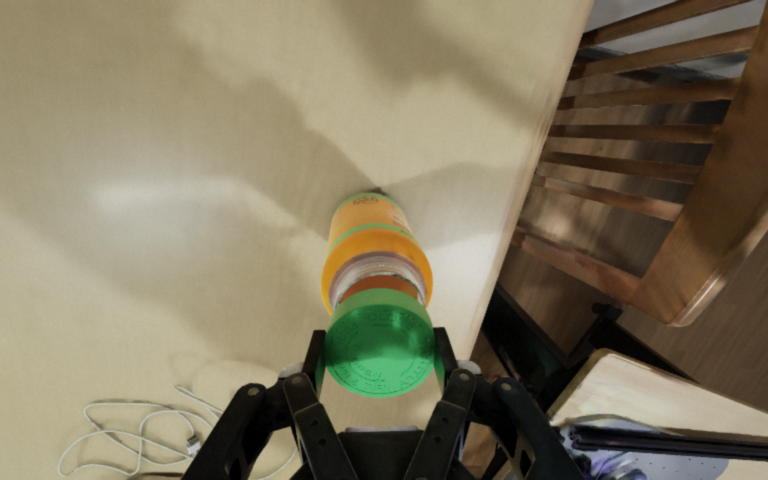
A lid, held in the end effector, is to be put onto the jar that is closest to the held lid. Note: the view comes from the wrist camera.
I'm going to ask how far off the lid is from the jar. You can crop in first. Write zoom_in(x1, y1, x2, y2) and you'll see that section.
zoom_in(270, 230, 460, 420)
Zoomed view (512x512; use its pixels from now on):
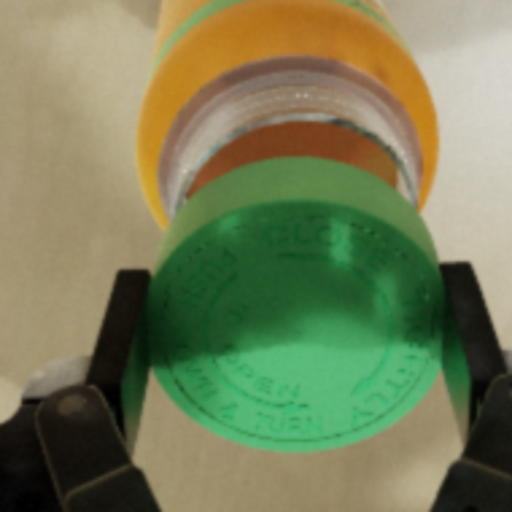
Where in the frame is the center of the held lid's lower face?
[297, 283]
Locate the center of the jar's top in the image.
[297, 224]
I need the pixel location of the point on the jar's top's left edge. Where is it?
[173, 243]
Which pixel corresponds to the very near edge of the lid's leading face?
[279, 157]
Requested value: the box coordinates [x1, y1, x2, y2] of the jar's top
[172, 114, 419, 326]
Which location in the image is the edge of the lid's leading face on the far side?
[312, 394]
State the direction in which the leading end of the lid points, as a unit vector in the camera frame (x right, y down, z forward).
[-0.02, -0.34, 0.94]
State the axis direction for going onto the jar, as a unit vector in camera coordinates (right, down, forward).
[-0.09, -0.34, 0.94]
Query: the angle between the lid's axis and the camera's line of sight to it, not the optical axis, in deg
36.9°
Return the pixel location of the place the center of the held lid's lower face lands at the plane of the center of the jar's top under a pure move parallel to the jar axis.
[294, 265]
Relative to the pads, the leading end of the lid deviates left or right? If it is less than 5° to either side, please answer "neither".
neither
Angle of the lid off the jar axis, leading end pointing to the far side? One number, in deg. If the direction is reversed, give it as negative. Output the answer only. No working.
0.7
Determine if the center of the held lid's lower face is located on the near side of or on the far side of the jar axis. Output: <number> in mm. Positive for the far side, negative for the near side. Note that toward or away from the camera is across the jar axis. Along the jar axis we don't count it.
12
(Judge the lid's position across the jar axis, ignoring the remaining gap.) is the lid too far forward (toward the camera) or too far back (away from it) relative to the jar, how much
too far back, 12 mm
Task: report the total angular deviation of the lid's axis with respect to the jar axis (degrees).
4.4°
